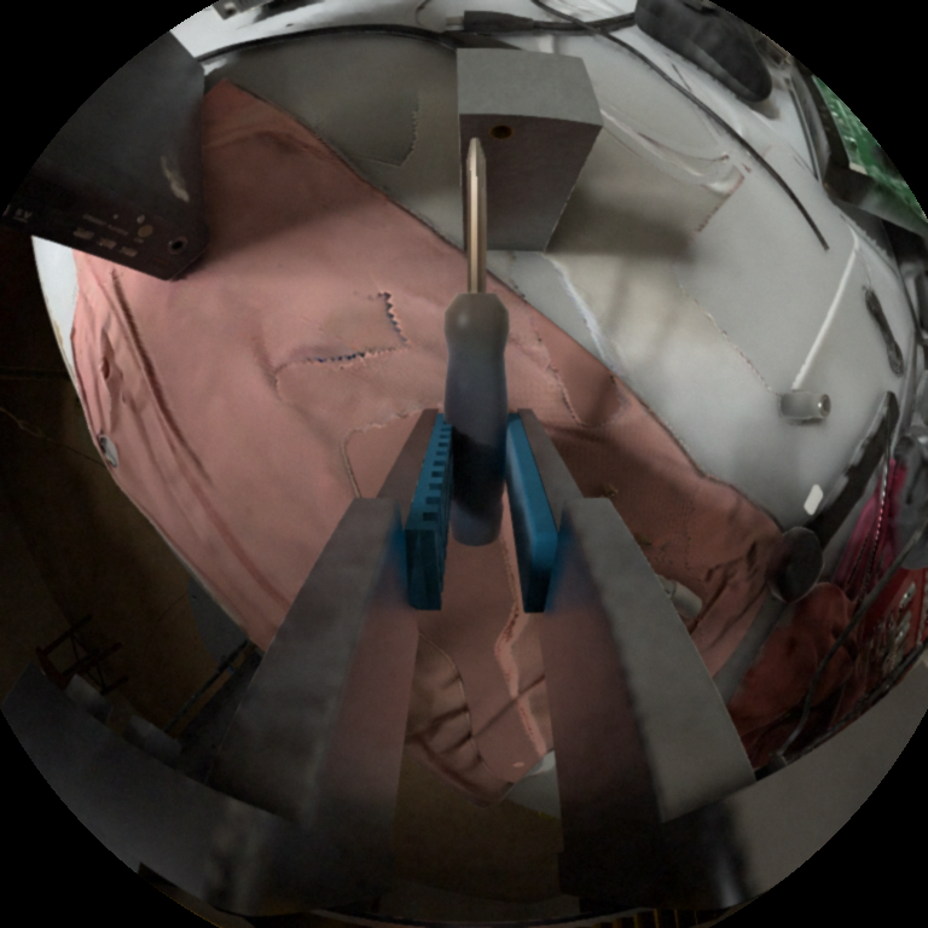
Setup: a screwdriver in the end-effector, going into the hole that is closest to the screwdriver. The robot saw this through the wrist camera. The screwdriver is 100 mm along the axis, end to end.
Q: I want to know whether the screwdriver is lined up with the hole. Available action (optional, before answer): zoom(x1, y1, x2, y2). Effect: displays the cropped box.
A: zoom(410, 90, 560, 240)
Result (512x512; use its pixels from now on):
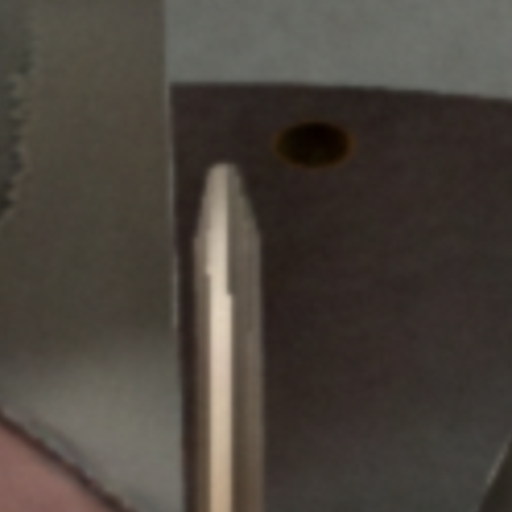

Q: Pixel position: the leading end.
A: (225, 164)

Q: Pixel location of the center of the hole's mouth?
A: (313, 145)

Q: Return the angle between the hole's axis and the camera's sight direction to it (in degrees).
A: 45.3

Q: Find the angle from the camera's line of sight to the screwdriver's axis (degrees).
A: 66.1

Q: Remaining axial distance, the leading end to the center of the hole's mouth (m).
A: 0.0018 m

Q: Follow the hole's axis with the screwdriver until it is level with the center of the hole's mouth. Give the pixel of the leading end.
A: (224, 146)

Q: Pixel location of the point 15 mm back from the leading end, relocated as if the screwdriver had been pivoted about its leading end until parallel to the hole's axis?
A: (233, 335)

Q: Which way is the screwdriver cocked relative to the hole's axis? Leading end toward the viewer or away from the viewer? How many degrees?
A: 20.0° toward

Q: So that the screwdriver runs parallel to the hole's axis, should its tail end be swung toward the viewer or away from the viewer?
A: toward
